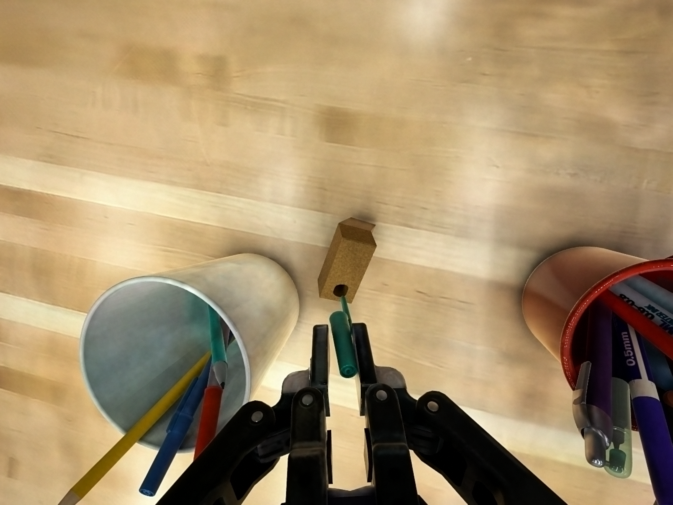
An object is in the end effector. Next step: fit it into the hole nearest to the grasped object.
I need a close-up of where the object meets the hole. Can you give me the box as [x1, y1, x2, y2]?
[290, 250, 390, 350]
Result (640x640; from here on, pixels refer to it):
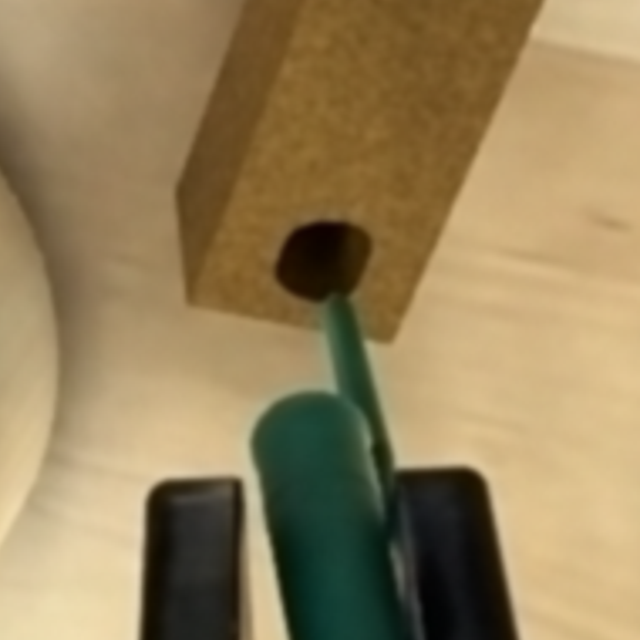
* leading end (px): (335, 305)
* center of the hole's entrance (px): (322, 261)
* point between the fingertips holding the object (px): (321, 551)
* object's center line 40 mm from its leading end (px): (393, 586)
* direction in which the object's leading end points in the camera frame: [-0.09, -0.41, 0.91]
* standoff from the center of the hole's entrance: 12 mm
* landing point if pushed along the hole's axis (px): (320, 229)
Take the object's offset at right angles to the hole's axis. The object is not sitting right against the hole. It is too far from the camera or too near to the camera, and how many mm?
Too near to the camera, by 4 mm.
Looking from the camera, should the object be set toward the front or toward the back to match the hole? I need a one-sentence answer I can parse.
It should be set toward the back.
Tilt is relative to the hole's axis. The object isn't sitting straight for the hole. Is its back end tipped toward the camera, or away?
Toward
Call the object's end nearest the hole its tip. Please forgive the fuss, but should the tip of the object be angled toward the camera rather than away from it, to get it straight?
Yes
